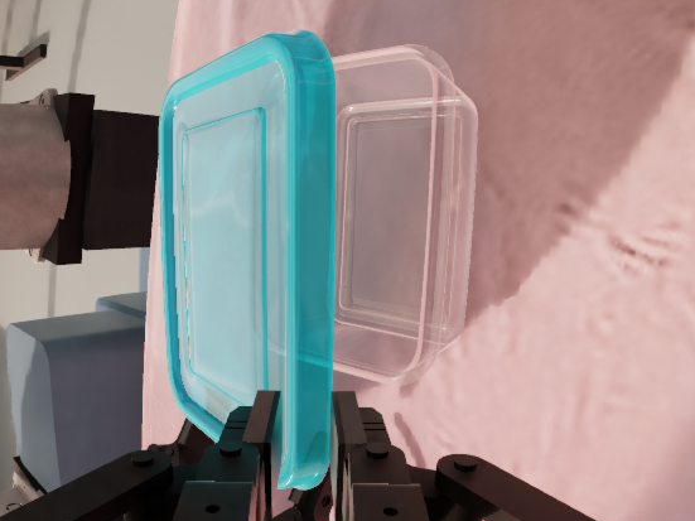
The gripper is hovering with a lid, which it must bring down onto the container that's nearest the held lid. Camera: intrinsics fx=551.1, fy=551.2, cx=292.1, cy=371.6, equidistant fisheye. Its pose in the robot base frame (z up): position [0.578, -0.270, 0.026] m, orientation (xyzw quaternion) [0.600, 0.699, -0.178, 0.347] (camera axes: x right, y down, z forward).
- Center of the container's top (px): (328, 210)
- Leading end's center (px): (238, 259)
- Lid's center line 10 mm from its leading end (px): (213, 261)
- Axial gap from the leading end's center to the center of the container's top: 51 mm
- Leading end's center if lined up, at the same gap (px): (233, 204)
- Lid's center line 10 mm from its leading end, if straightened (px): (216, 259)
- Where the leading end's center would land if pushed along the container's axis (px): (333, 256)
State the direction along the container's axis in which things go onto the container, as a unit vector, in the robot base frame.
[0.00, 0.00, -1.00]
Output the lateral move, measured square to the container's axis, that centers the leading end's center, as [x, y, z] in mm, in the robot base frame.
[-19.3, -3.8, 0.0]
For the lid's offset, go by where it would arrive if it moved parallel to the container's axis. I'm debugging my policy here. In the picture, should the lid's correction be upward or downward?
Upward
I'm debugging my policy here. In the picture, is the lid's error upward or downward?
Downward
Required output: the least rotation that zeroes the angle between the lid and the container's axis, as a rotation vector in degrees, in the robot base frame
[-12, -3, 0]
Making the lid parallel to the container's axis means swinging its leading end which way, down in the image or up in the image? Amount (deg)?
3 degrees down
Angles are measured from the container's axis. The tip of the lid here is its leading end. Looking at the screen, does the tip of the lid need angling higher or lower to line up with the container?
Lower
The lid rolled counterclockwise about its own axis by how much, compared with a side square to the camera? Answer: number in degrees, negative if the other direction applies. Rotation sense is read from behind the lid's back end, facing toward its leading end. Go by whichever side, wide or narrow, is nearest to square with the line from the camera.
-7
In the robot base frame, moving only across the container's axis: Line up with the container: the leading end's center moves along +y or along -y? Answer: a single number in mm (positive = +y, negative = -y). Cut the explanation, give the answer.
-4
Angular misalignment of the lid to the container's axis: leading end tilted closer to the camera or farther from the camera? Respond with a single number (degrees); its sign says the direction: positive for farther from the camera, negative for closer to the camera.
-13
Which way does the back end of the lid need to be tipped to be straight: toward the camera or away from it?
The back end needs to be tipped toward the camera.
